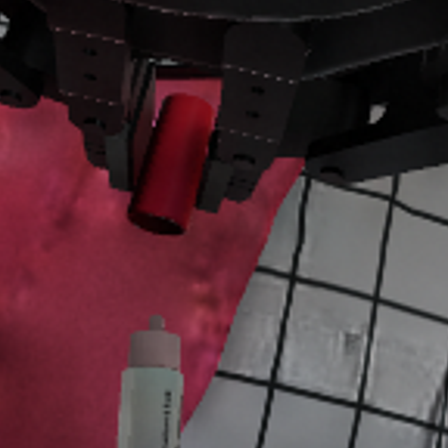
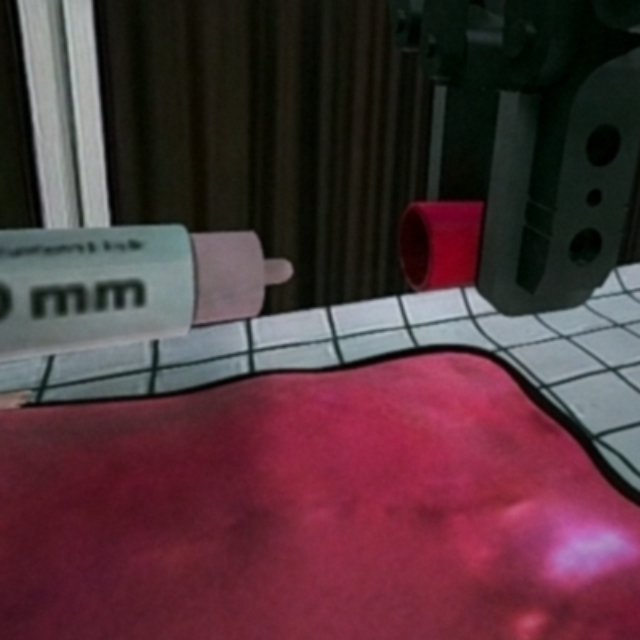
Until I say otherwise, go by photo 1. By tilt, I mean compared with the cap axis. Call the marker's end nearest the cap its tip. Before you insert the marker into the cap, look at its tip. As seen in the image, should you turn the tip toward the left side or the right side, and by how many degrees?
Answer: The right side, 10.6 degrees
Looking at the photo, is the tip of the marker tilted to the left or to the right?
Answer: To the left.
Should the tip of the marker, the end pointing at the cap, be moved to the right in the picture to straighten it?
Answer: Yes
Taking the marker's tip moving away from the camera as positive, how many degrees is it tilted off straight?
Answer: 4.9°
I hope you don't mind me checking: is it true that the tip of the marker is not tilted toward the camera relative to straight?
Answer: Yes
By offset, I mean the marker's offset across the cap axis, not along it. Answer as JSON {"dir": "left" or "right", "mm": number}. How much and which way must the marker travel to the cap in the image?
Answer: {"dir": "left", "mm": 5.7}
